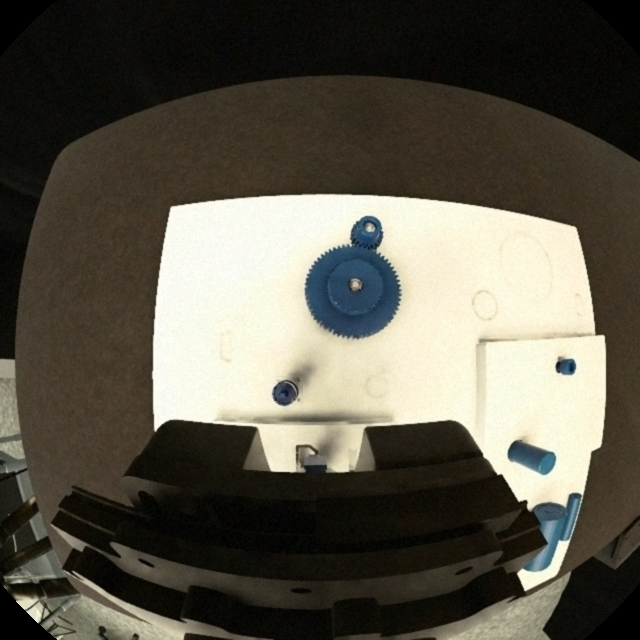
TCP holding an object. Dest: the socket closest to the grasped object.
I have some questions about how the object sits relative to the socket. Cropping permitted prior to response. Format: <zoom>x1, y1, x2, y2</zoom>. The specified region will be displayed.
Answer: <zoom>260, 410, 360, 510</zoom>
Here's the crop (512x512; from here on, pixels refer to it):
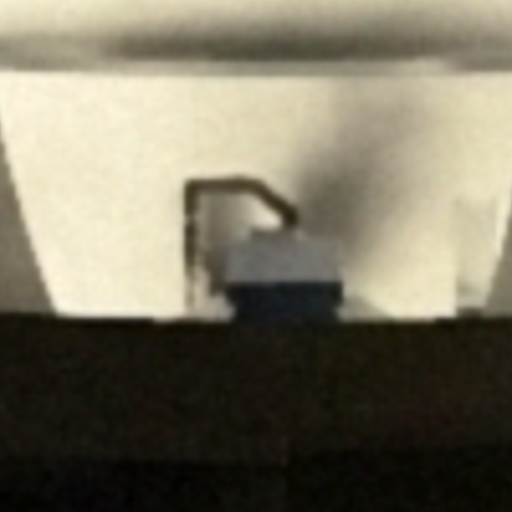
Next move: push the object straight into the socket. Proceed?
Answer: Not yet. Shift the object 5.9 mm left and 1.3 mm to the near side. Then guide it straight in.
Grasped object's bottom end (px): [287, 293]
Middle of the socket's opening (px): [240, 261]
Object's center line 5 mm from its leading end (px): [287, 308]
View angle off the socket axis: 20°
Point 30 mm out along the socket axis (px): [227, 356]
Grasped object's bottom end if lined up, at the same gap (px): [238, 279]
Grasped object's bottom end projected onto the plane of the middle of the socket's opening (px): [288, 275]
